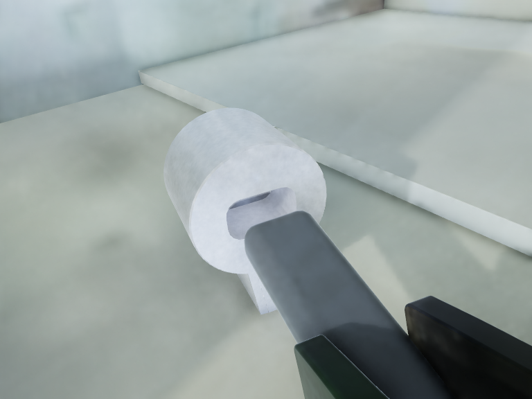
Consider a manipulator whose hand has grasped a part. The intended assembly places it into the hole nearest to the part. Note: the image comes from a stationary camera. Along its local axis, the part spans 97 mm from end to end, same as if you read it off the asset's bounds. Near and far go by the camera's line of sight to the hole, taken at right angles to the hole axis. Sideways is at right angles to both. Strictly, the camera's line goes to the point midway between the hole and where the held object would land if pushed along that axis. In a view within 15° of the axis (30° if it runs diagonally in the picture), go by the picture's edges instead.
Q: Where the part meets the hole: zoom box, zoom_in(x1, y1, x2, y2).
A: zoom_in(190, 109, 480, 399)
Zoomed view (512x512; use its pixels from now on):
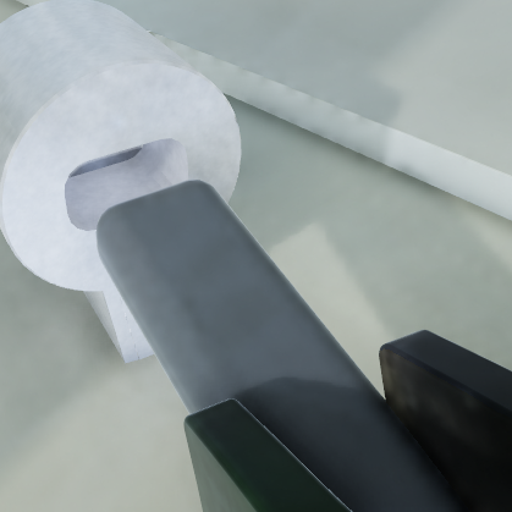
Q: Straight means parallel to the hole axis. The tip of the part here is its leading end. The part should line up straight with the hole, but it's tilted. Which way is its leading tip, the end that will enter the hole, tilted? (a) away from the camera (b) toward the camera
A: b
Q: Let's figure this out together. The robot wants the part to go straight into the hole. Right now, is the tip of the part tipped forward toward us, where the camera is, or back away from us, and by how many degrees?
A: Forward toward us, 9 degrees.
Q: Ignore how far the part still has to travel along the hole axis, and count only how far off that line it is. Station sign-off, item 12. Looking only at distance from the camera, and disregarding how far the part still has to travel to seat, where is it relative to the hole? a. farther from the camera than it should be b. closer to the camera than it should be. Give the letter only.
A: b
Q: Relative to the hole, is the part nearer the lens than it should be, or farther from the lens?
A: Nearer
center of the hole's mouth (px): (128, 184)
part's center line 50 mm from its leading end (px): (304, 436)
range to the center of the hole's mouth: 15.1 cm
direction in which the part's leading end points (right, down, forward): [-0.42, -0.59, 0.69]
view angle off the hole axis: 39°
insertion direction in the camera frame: [-0.40, -0.46, 0.79]
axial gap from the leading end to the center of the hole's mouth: 11.1 mm
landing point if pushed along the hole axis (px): (124, 180)
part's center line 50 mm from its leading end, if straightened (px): (303, 400)
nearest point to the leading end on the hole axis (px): (151, 213)
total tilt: 10°
